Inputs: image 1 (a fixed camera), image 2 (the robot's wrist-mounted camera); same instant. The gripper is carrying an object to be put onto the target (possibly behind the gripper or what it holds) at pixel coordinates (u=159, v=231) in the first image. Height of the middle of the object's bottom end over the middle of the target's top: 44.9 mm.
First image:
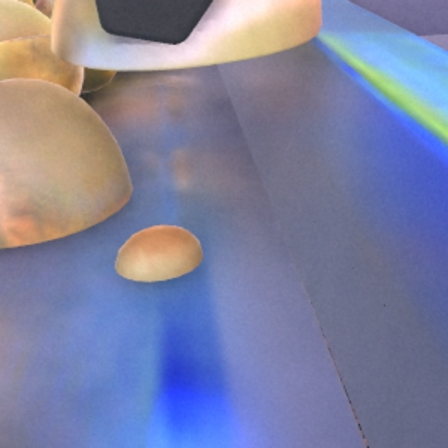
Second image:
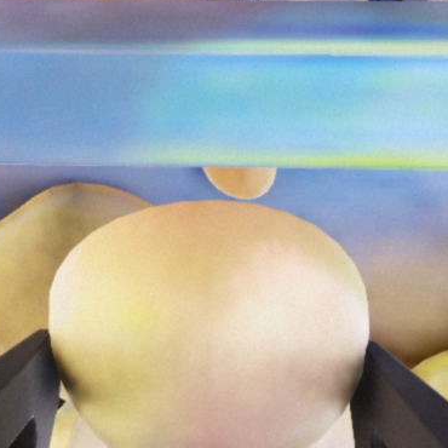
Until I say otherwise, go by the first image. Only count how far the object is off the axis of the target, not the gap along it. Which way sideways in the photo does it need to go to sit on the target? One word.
left
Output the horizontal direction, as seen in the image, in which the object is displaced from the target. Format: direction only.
right
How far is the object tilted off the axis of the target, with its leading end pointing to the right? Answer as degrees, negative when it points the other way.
2
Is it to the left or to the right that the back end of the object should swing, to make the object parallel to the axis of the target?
Right
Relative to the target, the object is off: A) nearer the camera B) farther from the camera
B
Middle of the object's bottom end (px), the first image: (177, 35)
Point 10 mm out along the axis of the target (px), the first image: (159, 195)
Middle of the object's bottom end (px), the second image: (210, 316)
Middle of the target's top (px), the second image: (238, 178)
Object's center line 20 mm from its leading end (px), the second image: (207, 422)
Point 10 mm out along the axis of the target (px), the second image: (238, 205)
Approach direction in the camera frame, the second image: [0.01, -0.59, 0.81]
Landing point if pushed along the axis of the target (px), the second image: (214, 166)
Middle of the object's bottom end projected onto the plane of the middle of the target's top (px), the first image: (173, 220)
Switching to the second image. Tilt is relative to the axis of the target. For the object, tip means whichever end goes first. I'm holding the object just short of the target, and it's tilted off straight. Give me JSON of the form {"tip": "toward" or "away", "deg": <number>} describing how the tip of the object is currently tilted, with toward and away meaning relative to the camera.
{"tip": "toward", "deg": 2}
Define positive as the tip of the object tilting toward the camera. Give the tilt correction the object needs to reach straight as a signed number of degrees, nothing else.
-2
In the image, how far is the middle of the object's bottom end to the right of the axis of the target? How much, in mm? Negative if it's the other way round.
-5.5
